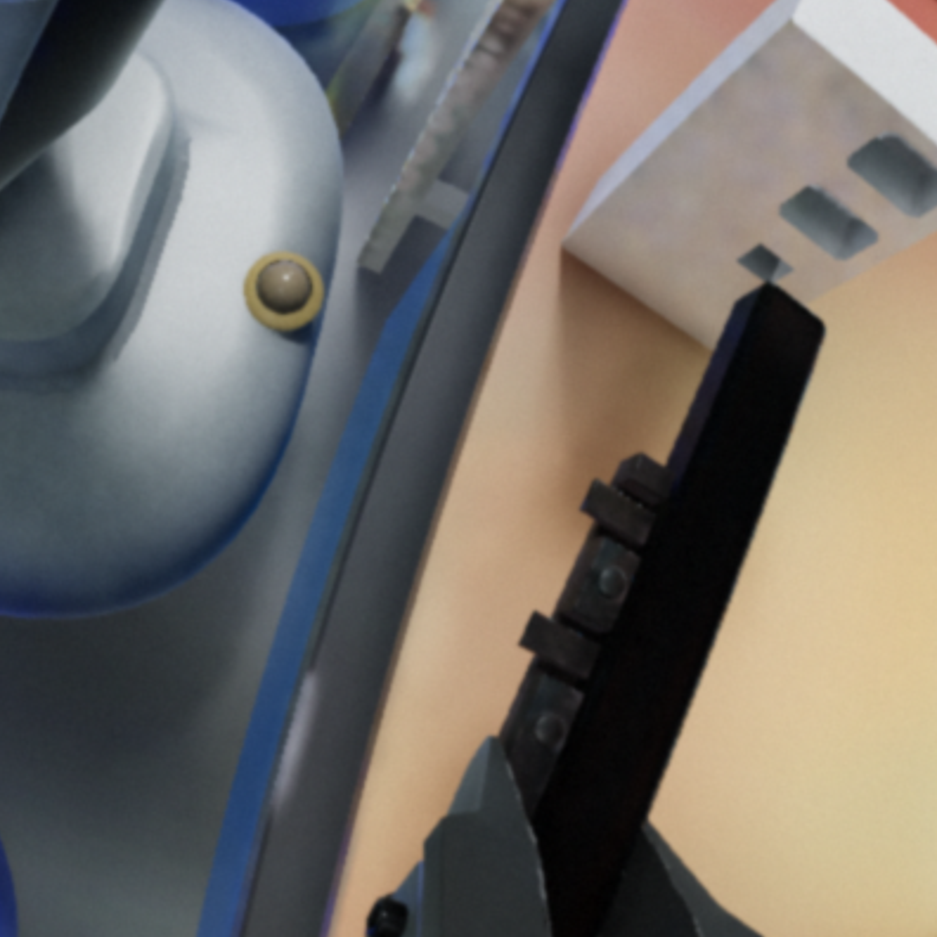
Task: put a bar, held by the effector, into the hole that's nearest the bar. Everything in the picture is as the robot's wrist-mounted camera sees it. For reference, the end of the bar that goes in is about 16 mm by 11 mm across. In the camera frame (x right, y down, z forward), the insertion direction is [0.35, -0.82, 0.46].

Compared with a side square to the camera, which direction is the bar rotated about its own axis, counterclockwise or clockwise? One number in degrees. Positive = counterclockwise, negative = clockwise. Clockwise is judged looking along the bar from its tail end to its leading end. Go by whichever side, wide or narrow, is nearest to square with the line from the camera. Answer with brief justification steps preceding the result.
Across its leading end, its midline runs from [754, 285] to [813, 331]
Square to the camera, that would run from [746, 294] to [821, 323]
So it's rolled about 26° clockwise
Final answer: -26
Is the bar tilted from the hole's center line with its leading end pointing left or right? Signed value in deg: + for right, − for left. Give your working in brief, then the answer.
Leading end at [784, 308]
50 mm back along its center line: [693, 541]
If it were straight, that would be at [691, 542]
The difference has a component of 1.3 px right
At about 6.17 px/mm, that's 1.3 / 6.17 = 0.2 mm
Its tail end leans asin(0.2 / 50) = 0° that way
Final answer: 0
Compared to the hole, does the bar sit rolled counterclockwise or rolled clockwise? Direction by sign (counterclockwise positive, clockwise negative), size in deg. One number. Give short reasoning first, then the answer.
Across its leading end, its midline runs from [754, 285] to [813, 331]
Matched to the hole, that would run from [753, 285] to [814, 331]
So it's rolled about 1° clockwise
Final answer: -1
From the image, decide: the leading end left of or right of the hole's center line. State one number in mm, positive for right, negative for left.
-2.0
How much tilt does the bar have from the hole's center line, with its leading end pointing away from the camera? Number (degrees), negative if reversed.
1
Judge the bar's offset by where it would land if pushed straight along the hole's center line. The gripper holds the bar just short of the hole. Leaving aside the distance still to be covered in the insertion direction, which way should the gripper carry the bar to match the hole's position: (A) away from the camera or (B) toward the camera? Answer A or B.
A
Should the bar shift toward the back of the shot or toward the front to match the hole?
Toward the back
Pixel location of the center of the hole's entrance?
[828, 223]
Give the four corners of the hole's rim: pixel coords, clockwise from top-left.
[772, 210], [814, 180], [884, 237], [840, 263]
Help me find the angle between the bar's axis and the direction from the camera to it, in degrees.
53
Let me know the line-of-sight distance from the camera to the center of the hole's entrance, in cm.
19.3 cm
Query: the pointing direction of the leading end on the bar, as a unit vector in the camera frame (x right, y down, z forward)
[0.34, -0.81, 0.48]
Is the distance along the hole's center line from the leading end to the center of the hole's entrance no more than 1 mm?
no
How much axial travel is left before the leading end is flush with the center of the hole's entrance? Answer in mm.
27.0 mm
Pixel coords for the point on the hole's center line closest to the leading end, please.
[790, 322]
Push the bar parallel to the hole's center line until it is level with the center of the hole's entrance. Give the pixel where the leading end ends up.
[823, 209]
